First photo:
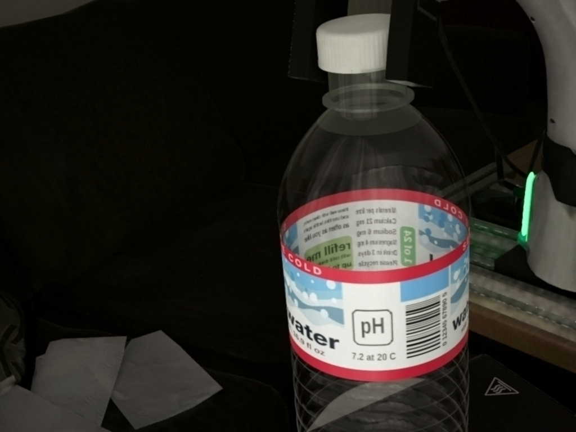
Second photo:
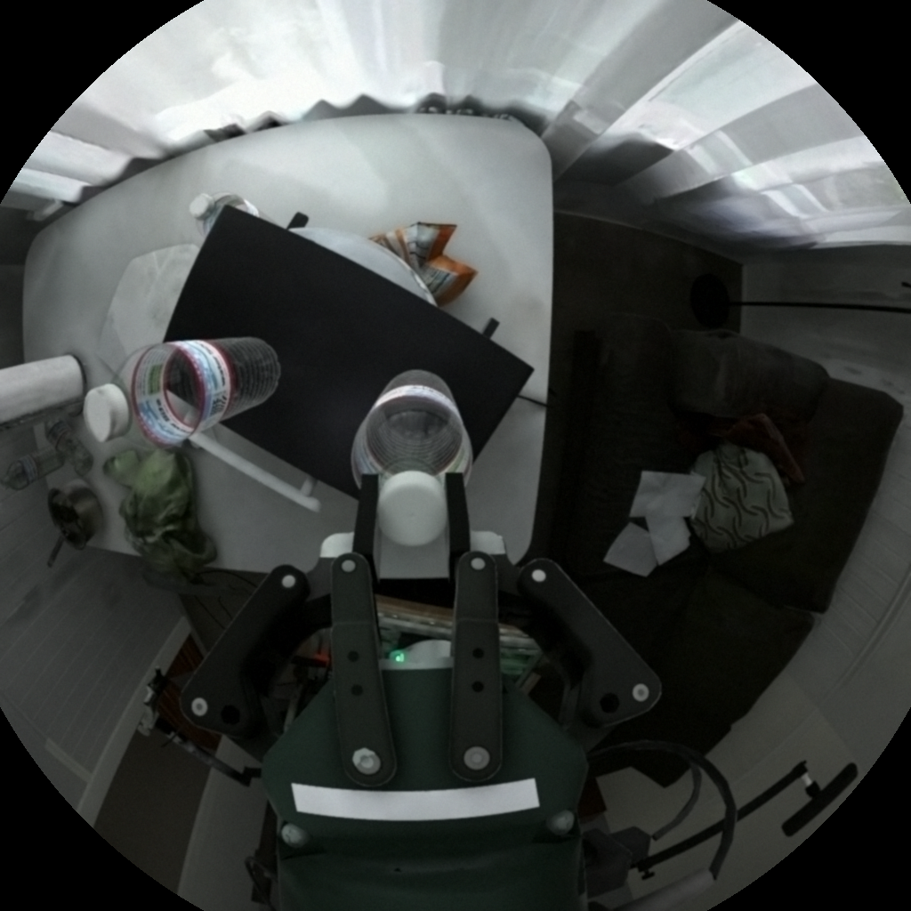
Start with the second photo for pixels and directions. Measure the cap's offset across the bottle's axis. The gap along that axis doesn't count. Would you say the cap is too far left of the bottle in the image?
No
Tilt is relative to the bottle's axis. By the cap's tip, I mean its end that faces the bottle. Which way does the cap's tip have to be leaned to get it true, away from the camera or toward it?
Toward
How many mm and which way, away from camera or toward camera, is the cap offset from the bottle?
1.6 mm away from the camera.
